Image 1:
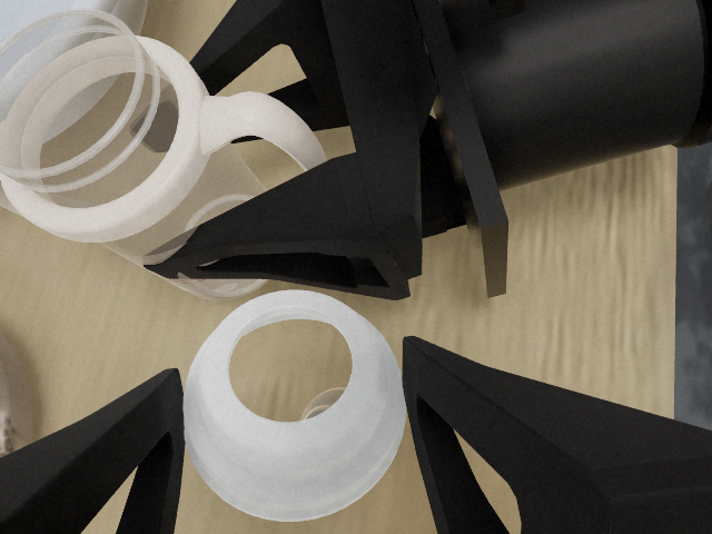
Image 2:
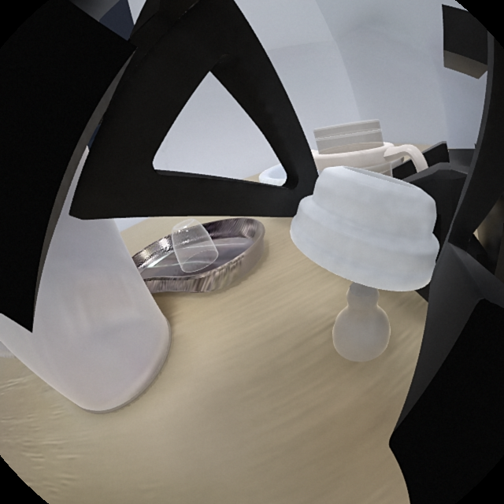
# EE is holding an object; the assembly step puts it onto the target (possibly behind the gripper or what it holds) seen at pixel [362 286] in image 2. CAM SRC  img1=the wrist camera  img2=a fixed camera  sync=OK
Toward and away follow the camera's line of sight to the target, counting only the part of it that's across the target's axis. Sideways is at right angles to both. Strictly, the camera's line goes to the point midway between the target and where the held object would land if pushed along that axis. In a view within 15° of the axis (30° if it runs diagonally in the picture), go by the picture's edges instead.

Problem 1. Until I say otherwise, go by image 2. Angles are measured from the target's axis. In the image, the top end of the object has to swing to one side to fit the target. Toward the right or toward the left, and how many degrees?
Toward the left, 20°
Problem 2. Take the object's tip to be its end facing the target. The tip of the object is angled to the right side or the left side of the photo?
It is angled to the left side.
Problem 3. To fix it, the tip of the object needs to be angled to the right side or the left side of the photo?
It needs to be angled to the right side.
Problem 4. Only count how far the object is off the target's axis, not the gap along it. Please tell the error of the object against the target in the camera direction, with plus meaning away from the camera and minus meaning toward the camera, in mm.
+6 mm
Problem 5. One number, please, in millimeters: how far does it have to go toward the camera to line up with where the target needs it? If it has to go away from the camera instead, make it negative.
+6 mm
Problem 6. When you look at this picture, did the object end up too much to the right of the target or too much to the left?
right
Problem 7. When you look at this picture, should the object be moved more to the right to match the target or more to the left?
left
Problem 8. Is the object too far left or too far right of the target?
right
